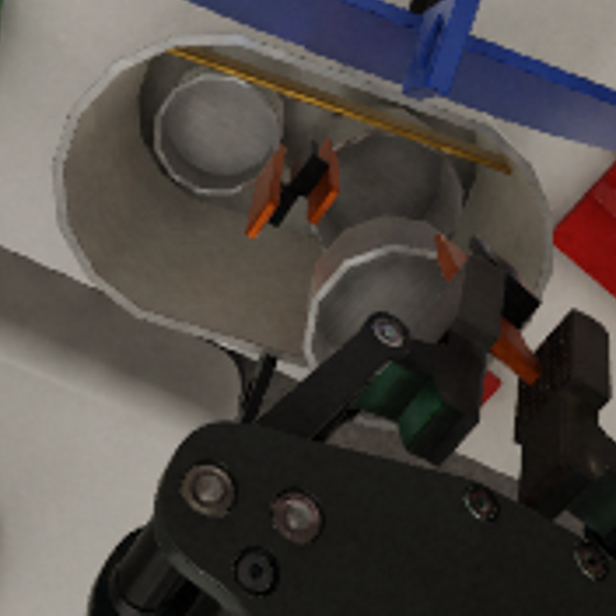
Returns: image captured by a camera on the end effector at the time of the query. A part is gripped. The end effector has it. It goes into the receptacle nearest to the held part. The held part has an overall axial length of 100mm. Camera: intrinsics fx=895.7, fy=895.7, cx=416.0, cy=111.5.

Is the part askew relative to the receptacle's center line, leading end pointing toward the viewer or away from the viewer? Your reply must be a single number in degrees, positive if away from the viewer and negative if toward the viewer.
7

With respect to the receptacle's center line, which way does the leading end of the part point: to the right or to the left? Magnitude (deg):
0°

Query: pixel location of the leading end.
(391, 297)

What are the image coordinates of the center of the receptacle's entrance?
(385, 205)

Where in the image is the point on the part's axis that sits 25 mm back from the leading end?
(396, 324)

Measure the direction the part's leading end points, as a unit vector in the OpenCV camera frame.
[-0.08, -0.08, 0.99]

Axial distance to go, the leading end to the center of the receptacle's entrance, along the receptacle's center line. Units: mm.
Can't tell exactly from this far: roughly 66 to 101 mm. A closer look would settle it.

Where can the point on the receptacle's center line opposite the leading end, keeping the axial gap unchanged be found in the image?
(409, 293)

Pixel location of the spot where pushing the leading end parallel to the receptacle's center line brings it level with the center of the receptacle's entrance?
(372, 208)

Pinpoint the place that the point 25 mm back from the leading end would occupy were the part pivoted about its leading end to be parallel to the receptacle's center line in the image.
(400, 336)
